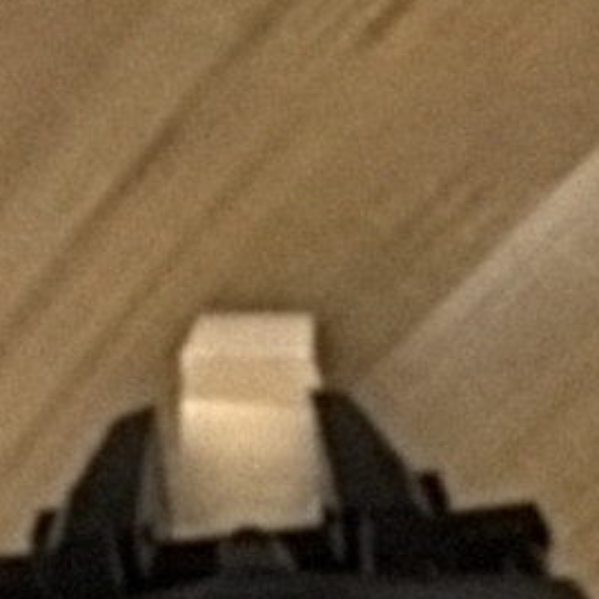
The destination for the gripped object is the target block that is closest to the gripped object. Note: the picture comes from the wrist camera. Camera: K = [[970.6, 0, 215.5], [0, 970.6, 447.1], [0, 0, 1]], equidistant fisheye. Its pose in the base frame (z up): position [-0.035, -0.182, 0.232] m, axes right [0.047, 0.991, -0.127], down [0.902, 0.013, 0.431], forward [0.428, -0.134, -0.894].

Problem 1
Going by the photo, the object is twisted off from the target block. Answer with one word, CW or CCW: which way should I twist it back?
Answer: CCW
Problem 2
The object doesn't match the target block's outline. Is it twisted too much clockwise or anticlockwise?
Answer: clockwise
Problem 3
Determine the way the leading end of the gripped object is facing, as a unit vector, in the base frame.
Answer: [0.01, -0.13, -0.99]
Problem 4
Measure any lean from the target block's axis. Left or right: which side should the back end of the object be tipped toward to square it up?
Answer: Left
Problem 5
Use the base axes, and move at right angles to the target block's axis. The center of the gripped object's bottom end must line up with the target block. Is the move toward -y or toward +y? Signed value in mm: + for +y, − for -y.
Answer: 0.2
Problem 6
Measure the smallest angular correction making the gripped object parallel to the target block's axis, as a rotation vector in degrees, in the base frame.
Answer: [8, 1, 0]
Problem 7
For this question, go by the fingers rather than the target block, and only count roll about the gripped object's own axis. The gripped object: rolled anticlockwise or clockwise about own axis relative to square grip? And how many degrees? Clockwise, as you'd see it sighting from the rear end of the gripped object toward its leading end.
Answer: Clockwise, 12.3°
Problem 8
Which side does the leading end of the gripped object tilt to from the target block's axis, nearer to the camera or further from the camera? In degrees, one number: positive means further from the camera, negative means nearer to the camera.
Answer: 2.7
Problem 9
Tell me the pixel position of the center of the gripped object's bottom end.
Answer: [244, 416]
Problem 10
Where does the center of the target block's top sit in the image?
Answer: [246, 411]
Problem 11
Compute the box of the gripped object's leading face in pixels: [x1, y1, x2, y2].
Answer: [175, 351, 315, 478]
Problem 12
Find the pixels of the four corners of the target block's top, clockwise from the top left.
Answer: [181, 352], [308, 352], [309, 467], [188, 465]
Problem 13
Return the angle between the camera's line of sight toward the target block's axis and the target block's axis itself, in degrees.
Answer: 24.1°
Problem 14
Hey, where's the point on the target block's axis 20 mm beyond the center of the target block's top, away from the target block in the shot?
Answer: [237, 449]
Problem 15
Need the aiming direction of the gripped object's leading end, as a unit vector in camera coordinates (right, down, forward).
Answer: [0.00, -0.42, 0.91]
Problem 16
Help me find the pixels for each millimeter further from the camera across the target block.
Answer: 4.0
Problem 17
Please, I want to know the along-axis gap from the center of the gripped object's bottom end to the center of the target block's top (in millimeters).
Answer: 4.0 mm
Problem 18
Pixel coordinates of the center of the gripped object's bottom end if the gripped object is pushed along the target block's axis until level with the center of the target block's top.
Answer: [245, 409]
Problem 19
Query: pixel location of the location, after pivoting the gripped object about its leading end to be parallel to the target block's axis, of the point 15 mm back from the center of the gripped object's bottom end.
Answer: [236, 445]
